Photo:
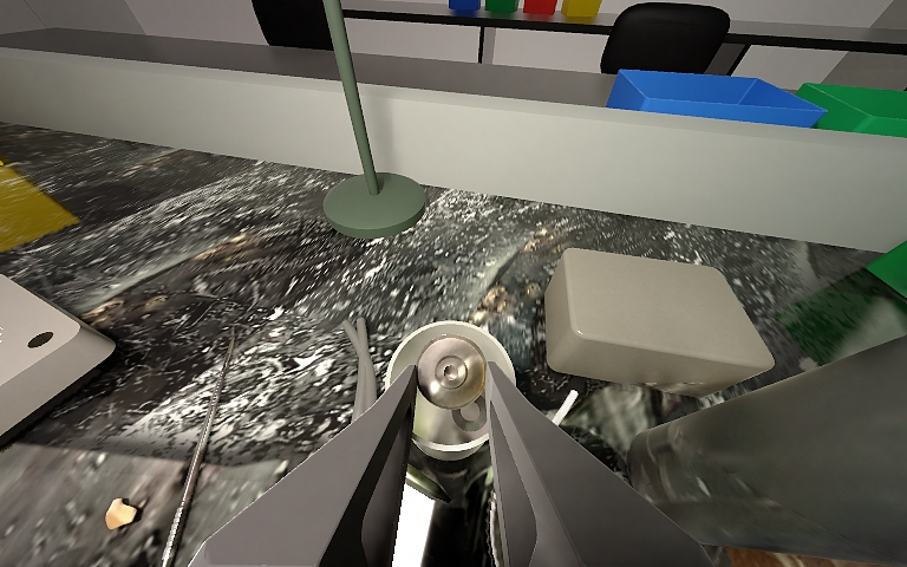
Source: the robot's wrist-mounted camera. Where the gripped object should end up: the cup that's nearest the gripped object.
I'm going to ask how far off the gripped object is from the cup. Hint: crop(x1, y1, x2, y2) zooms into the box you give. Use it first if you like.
crop(330, 290, 530, 490)
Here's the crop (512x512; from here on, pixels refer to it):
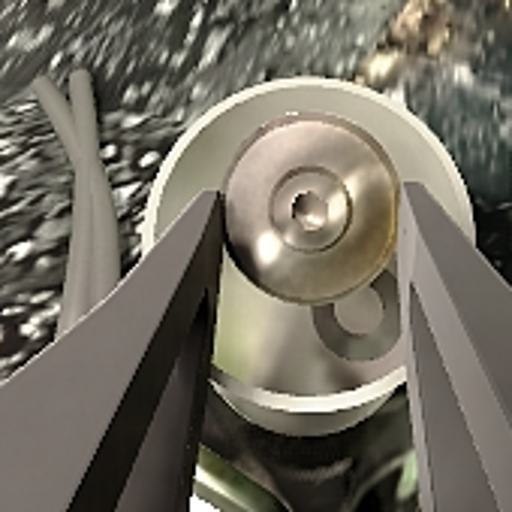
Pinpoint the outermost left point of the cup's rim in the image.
[156, 212]
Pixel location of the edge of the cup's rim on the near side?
[302, 397]
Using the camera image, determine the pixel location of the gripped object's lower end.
[310, 202]
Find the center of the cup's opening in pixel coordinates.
[309, 219]
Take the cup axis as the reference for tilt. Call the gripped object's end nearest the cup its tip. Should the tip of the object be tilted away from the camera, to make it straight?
No
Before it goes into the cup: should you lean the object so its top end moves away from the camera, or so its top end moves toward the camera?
away
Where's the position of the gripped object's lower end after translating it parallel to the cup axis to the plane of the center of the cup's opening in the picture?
[309, 221]
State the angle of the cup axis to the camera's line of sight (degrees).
21
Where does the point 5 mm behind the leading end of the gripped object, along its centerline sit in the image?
[310, 208]
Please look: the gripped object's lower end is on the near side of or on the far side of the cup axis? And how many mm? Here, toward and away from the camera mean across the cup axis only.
0.5 mm to the near side
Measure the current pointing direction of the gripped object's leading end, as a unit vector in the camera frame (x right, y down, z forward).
[0.00, 0.12, 0.99]
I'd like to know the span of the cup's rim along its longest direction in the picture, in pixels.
312
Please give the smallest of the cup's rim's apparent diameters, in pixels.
308
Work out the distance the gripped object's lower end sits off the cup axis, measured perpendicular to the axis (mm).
0.5
